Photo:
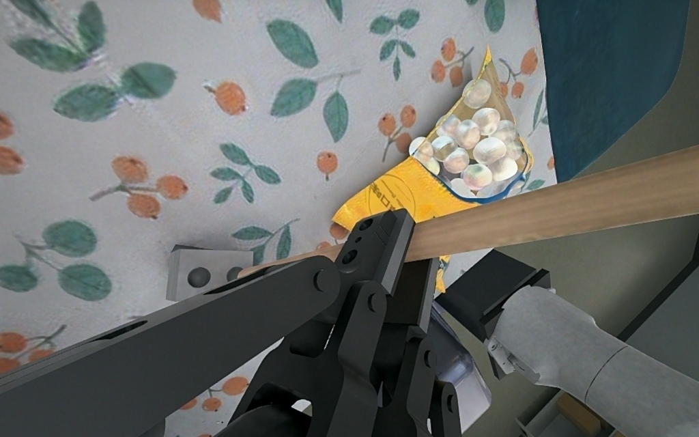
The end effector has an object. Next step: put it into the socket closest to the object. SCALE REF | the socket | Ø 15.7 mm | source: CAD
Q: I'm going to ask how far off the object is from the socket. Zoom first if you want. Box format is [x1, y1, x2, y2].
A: [210, 220, 310, 320]
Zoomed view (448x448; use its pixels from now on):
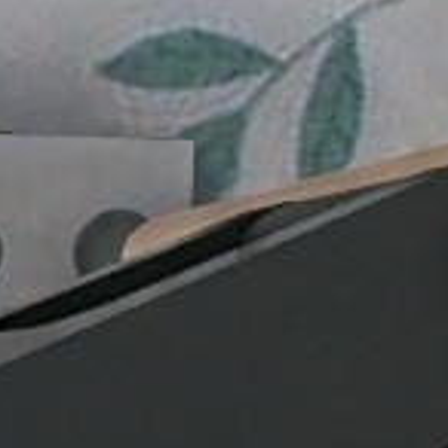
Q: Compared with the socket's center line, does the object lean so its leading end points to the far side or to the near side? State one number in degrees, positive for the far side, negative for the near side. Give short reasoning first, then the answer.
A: If it were straight, the object would be seen about 23° from end-on
It's seen about 25° from end-on
Its back end leans 25 - 23 = 2° to the far side, so its leading end points to the near side
Answer: -2
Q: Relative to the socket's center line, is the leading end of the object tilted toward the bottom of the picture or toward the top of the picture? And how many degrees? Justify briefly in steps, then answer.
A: Leading end at x=161, y=259
10 mm back along its center line: x=187, y=253
If it were straight, that would be at x=186, y=258
The difference has a component of 4.5 px toward the top of the picture
At about 5.89 px/mm, that's 4.5 / 5.89 = 0.8 mm
Its back end leans asin(0.8 / 10) = 5° that way, so its leading end points toward the bottom of the picture
Answer: down, 5 deg
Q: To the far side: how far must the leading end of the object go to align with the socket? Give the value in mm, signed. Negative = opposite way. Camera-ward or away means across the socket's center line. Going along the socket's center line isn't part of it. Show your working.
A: Leading end at x=161, y=259, socket at x=117, y=250
Gap along the axis ≈ 15.3 mm
Pushed straight in, it lands at x=127, y=260
Its miss has a component of 10.7 px to the far side
Scale that way ≈ 5.45 px/mm
Offset = 10.7 / 5.45 = 2.0 mm
Answer: -2.0
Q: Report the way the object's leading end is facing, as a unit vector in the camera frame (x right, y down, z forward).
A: [-0.72, 0.25, 0.65]
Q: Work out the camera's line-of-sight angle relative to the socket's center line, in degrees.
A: 21 deg
